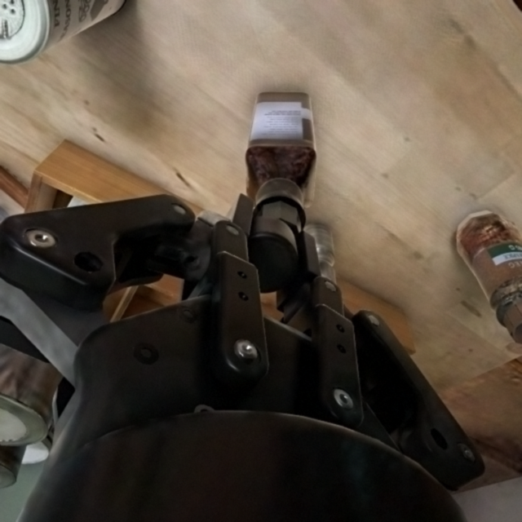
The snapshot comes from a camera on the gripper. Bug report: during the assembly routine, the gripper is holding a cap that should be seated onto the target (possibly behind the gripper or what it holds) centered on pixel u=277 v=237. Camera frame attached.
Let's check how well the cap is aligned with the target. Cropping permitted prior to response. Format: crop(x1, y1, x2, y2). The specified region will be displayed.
crop(200, 170, 320, 290)
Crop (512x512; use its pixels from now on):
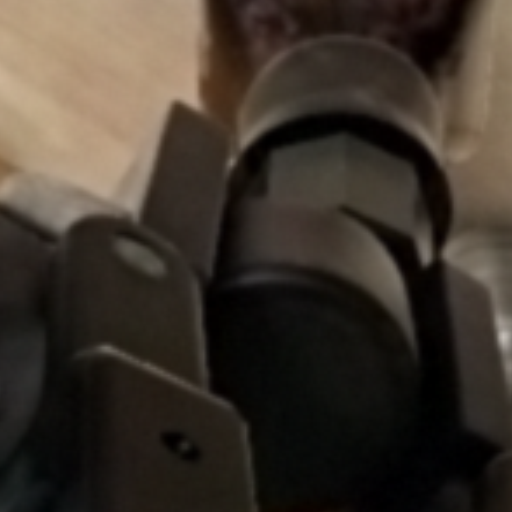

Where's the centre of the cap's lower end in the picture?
x=275, y=319

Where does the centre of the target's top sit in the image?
x=331, y=289

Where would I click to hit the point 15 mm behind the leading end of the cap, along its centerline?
x=274, y=388

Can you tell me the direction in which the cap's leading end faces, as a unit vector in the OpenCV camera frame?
[0.01, -0.47, 0.88]

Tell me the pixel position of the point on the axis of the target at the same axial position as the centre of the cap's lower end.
x=329, y=361

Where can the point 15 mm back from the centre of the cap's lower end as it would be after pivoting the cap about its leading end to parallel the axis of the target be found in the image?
x=268, y=418

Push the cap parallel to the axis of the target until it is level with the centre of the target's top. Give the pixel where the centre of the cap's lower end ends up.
x=281, y=247

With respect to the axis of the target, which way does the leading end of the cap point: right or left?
Left

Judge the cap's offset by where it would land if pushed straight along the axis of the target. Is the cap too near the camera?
Yes

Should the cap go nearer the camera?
No

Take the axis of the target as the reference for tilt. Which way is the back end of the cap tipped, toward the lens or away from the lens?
Toward the lens

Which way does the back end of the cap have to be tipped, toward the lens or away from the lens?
Away from the lens
